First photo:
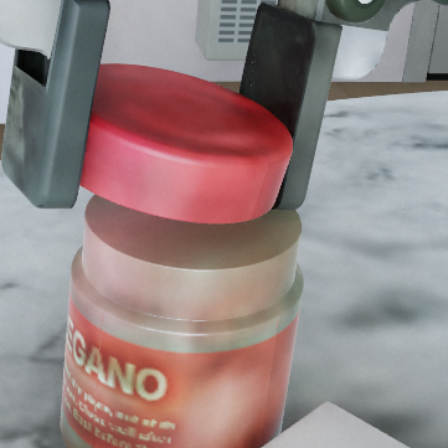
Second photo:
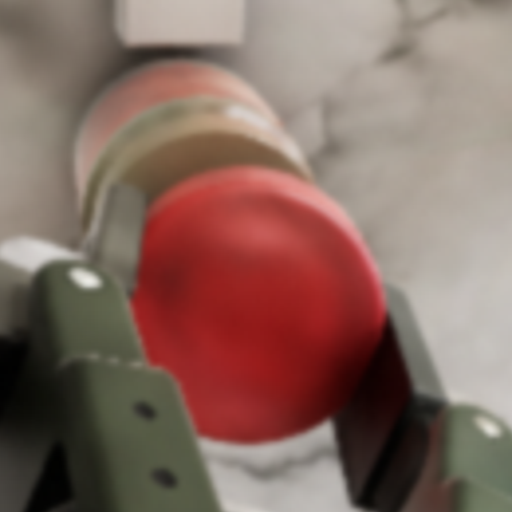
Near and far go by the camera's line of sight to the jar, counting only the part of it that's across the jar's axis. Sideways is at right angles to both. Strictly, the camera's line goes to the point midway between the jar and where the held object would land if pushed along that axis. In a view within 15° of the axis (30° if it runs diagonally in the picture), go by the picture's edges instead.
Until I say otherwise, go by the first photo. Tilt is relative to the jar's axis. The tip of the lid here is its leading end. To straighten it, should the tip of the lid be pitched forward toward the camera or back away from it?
The tip should be pitched back away from the camera.
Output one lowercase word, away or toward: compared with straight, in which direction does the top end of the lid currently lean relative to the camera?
away
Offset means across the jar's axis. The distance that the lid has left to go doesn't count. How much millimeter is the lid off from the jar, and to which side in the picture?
6.8 mm to the left
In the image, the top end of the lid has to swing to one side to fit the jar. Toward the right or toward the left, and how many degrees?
Toward the left, 11°
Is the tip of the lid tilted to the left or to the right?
The tip is tilted to the left.
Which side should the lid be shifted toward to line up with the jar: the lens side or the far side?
the lens side
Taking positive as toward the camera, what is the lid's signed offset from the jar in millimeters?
-0.8 mm
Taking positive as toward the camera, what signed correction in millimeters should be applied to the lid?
+0.8 mm
